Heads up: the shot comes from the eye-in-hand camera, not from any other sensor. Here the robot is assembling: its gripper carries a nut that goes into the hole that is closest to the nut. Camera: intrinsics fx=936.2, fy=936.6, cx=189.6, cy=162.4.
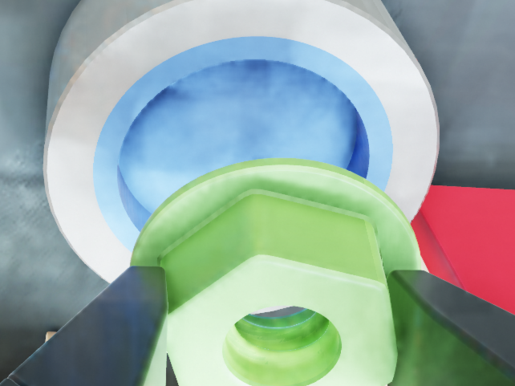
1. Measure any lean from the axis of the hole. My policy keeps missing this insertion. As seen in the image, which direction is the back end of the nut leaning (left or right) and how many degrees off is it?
Left, 5 degrees
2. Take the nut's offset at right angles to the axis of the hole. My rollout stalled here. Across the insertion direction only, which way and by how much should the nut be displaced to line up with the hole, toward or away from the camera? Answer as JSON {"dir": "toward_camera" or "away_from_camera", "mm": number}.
{"dir": "away_from_camera", "mm": 1.6}
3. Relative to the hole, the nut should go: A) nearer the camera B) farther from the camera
B
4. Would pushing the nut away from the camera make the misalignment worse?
No
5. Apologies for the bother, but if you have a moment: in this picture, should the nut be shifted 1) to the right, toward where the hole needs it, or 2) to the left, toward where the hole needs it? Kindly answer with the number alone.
2
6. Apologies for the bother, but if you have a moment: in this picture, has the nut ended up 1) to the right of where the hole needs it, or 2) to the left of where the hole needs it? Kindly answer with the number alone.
1
